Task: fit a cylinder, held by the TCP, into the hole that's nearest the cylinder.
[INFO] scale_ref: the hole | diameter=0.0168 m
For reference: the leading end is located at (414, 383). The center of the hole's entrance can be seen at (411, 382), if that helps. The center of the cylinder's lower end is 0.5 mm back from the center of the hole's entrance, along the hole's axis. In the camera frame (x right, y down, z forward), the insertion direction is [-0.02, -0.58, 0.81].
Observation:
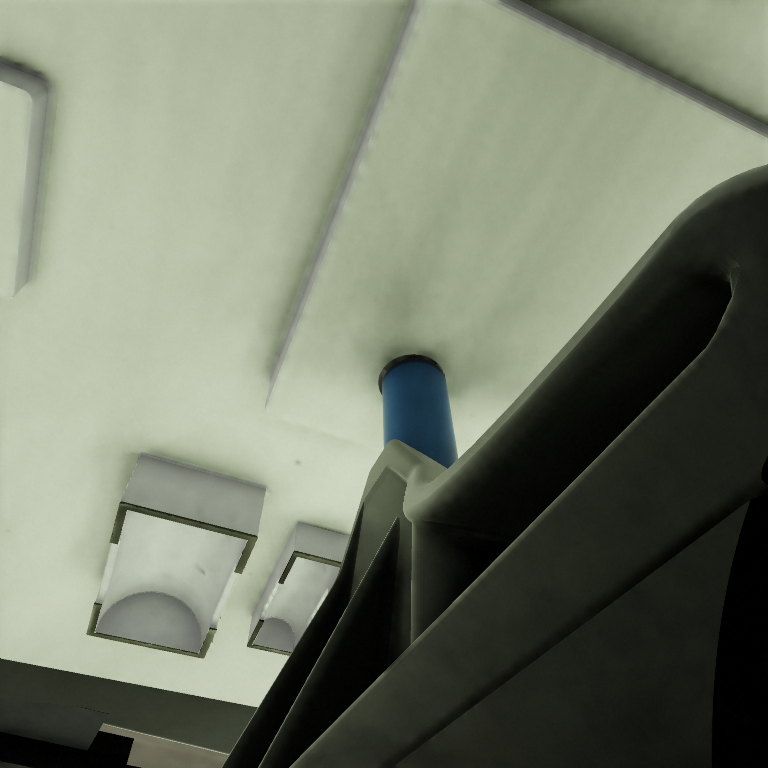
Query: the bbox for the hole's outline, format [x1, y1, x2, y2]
[378, 355, 444, 409]

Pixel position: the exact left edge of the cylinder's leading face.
(382, 386)

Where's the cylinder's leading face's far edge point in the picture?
(416, 409)

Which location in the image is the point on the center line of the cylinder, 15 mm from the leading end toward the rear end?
(417, 421)

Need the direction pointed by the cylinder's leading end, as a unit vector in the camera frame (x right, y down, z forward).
[-0.01, -0.58, 0.81]

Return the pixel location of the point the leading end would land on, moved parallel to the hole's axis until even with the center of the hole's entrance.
(413, 382)
